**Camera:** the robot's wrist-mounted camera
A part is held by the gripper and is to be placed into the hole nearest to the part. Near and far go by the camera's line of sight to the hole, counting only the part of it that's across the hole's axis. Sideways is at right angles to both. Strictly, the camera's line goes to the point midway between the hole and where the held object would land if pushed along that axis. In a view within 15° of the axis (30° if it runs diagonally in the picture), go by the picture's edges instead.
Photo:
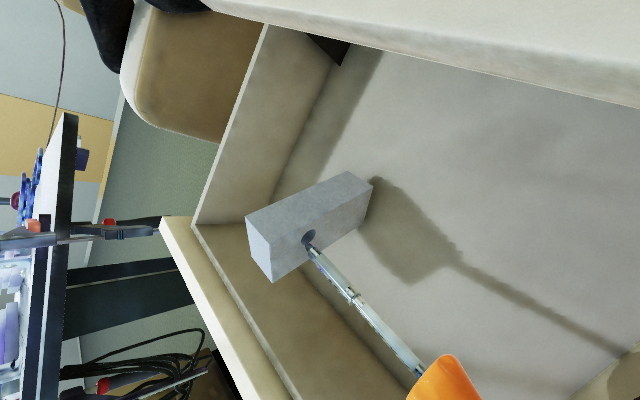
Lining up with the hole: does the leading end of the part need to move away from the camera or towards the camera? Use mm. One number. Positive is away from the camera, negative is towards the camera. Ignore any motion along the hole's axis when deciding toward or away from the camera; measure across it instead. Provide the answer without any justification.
2
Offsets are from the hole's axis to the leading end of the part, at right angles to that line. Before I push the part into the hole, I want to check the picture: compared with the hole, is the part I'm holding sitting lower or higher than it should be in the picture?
lower
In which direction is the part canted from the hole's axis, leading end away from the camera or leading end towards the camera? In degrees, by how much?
12° away
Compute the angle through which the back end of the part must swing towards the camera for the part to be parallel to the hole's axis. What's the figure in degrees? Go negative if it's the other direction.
-12
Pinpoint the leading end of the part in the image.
(305, 243)
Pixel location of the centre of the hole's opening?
(308, 237)
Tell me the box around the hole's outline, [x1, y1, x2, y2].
[300, 229, 315, 244]
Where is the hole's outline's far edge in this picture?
(311, 240)
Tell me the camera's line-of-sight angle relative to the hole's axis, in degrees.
61
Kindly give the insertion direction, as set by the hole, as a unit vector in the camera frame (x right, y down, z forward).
[-0.66, -0.52, 0.55]
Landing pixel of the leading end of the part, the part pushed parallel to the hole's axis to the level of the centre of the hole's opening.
(302, 241)
